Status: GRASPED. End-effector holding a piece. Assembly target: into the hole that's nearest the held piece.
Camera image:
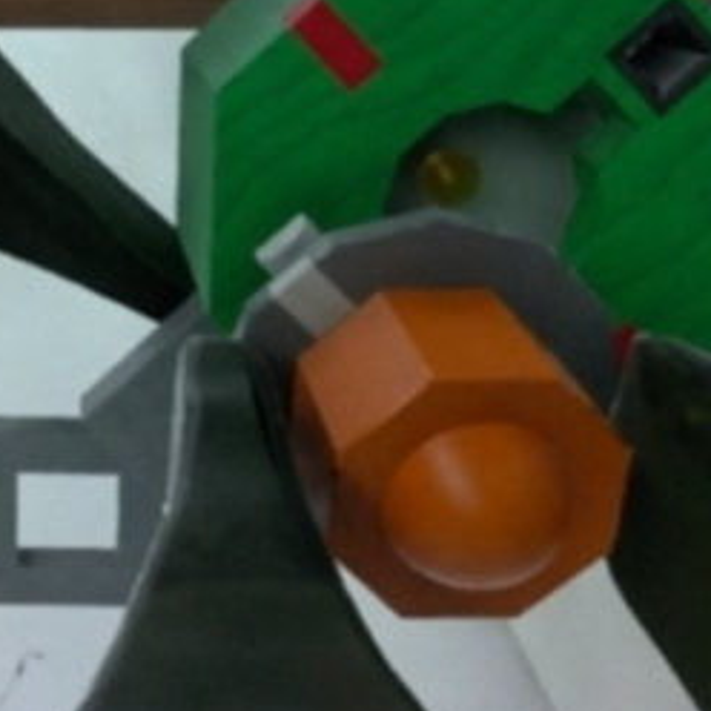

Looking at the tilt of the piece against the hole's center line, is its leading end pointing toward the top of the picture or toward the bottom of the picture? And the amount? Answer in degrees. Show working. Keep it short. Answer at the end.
Leading end at (375, 326)
30 mm back along its center line: (470, 490)
If it were straight, that would be at (468, 446)
The difference has a component of 45.7 px toward the bottom of the picture
At about 10.29 px/mm, that's 45.7 / 10.29 = 4.4 mm
Its tail end leans asin(4.4 / 30) = 8° that way, so its leading end points toward the top of the picture
Final answer: up, 8°
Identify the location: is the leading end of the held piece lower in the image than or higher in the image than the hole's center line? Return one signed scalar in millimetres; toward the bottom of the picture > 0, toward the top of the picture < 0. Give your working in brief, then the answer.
Leading end at (375, 326), hole at (492, 209)
Gap along the axis ≈ 7.0 mm
Pushed straight in, it lands at (359, 305)
Its miss has a component of 97.3 px toward the bottom of the picture
Scale that way ≈ 8.06 px/mm
Offset = 97.3 / 8.06 = 12.1 mm
Final answer: 12.1
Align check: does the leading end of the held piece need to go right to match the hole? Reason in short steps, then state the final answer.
Leading end at (375, 326), hole at (492, 209)
Gap along the axis ≈ 7.0 mm
Pushed straight in, it lands at (359, 305)
Its miss has a component of 126.3 px left
Scale that way ≈ 8.42 px/mm
Offset = 126.3 / 8.42 = 15.0 mm
Final answer: yes
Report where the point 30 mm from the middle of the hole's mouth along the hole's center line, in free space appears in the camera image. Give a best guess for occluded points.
(613, 293)
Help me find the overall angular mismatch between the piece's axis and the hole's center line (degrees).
9°
